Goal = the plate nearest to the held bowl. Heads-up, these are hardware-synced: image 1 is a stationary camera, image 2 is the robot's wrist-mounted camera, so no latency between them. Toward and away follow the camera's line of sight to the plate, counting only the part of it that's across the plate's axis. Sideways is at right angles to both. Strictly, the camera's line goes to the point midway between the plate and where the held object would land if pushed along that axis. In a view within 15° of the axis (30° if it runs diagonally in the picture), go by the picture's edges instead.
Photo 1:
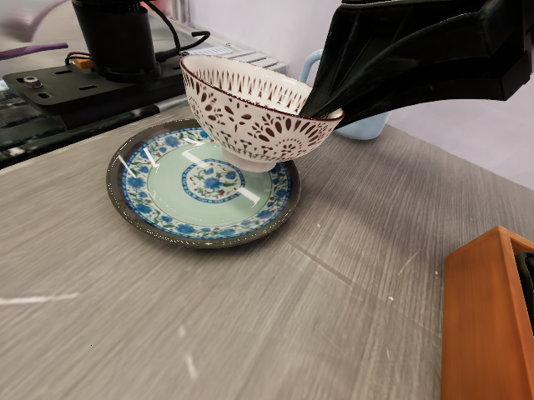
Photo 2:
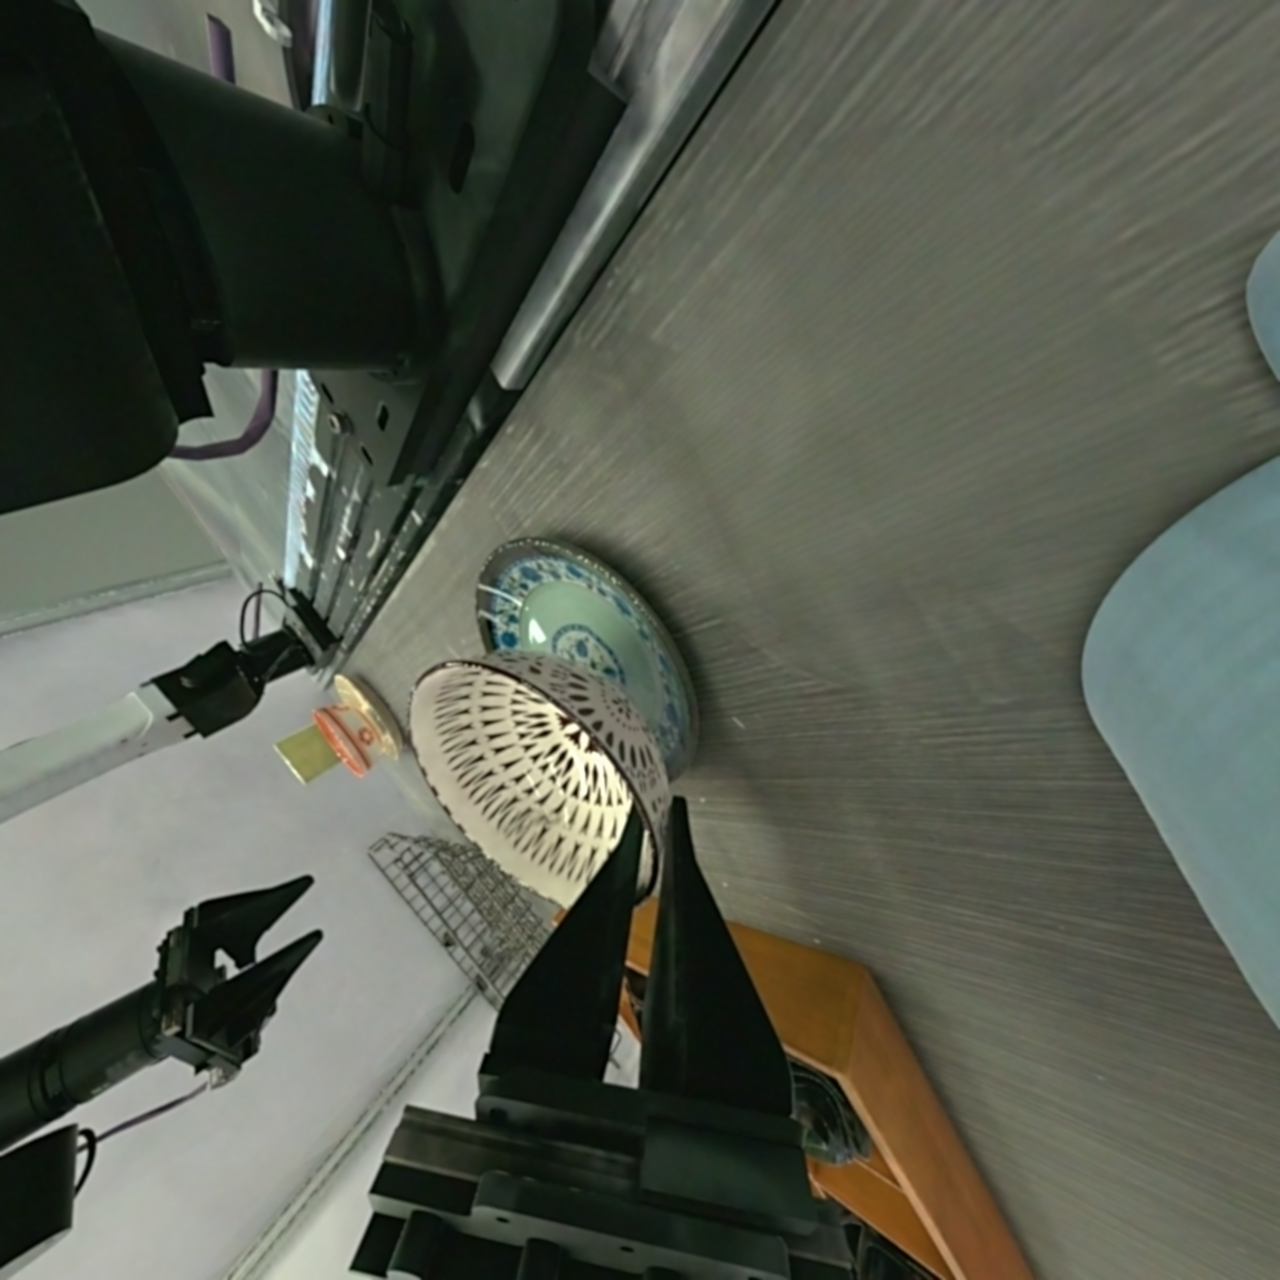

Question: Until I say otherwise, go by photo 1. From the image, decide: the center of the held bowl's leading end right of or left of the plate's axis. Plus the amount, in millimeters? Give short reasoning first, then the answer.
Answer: Leading end at (248, 157), plate at (213, 165)
Gap along the axis ≈ 8.0 mm
Pushed straight in, it lands at (247, 164)
Its miss has a component of 33.6 px right
Scale that way ≈ 1.17 px/mm
Offset = 33.6 / 1.17 = 28.7 mm
Answer: Right, 28.7 mm

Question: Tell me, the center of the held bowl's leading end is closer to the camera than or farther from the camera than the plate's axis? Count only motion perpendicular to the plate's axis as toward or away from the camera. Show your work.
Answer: Photo 1: leading end at (248, 157), plate at (213, 165)
Photo 2: leading end at (602, 712), plate at (568, 679)
Let g be the gap along the axis, d the offset away from photo 1's camera, and s the offset to the right in photo 1
s ≈ 28.9 mm
In photo 1 it looks 9.2 mm out along the axis: 0.76 g + 0.65 d - 0.06 s = 9.2
In photo 2 it looks -3.4 mm out along the axis: 0.85 g - 0.48 d - 0.23 s = -3.4
Solving: g = 8.0 mm, d = 7.4 mm
Answer: Farther

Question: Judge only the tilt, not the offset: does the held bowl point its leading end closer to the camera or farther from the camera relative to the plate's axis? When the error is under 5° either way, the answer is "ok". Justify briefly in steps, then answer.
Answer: Leading end at (248, 157)
50 mm back along its center line: (264, 98)
If it were straight, that would be at (258, 100)
The difference has a component of 4.5 px farther from the camera
At about 0.63 px/mm, that's 4.5 / 0.63 = 7.1 mm
Its rear end leans asin(7.1 / 50) = 8° that way, so its leading end points closer to the camera
Answer: Closer

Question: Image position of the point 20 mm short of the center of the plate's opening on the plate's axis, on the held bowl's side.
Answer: (213, 146)

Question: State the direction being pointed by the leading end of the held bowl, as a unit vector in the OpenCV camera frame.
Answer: [-0.28, 0.74, 0.61]

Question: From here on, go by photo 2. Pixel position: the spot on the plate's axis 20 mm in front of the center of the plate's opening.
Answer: (541, 700)

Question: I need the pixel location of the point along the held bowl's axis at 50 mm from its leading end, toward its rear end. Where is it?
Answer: (535, 781)

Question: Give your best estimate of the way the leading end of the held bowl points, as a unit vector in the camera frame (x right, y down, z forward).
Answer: [0.45, -0.40, 0.80]

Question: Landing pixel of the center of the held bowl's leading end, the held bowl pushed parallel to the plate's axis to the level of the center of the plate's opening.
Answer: (612, 703)

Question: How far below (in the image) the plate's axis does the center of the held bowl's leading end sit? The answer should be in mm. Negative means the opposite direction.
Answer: 23.9

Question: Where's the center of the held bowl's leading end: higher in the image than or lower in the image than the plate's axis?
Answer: Lower
